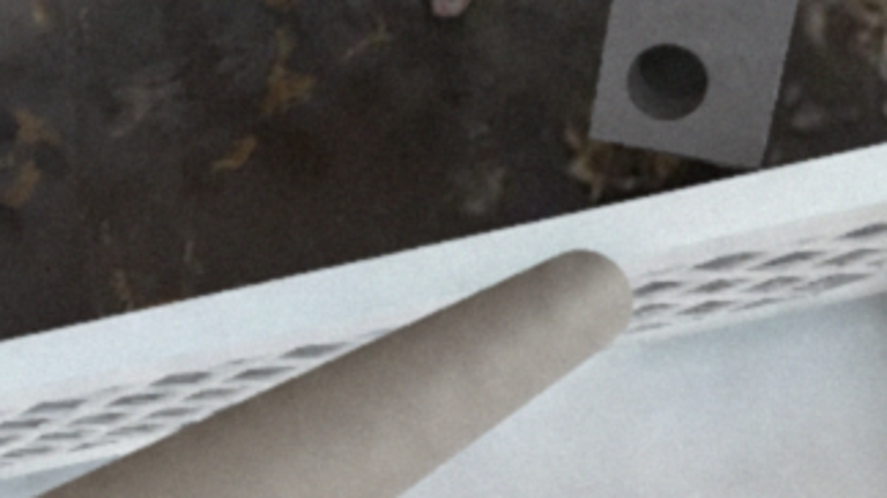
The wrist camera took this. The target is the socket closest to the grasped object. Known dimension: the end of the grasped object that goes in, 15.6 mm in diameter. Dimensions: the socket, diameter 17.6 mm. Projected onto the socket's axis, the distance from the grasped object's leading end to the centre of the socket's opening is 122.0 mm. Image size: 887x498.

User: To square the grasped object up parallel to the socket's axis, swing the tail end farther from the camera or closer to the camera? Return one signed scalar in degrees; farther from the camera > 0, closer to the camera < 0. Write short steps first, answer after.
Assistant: Leading end at (582, 299)
50 mm back along its center line: (476, 362)
If it were straight, that would be at (513, 447)
The difference has a component of 55.0 px closer to the camera
At about 6.98 px/mm, that's 55.0 / 6.98 = 7.9 mm
Its tail end leans asin(7.9 / 50) = 9° that way, so its leading end points farther from the camera
=> 9
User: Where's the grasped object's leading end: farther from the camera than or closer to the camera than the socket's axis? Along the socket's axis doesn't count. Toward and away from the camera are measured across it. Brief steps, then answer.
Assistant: Leading end at (582, 299), socket at (666, 82)
Gap along the axis ≈ 122.0 mm
Pushed straight in, it lands at (677, 96)
Its miss has a component of 8.5 px farther from the camera
Scale that way ≈ 4.38 px/mm
Offset = 8.5 / 4.38 = 1.9 mm
=> Farther
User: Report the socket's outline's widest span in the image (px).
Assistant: 82 px
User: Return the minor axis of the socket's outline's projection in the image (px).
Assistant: 76 px
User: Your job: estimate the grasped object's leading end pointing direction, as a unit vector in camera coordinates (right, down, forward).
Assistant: [0.48, -0.12, 0.87]
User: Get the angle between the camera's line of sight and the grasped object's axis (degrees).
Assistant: 18 degrees
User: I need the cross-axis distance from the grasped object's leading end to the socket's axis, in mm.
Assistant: 3.9 mm
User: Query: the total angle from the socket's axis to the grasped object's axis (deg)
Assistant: 14 degrees
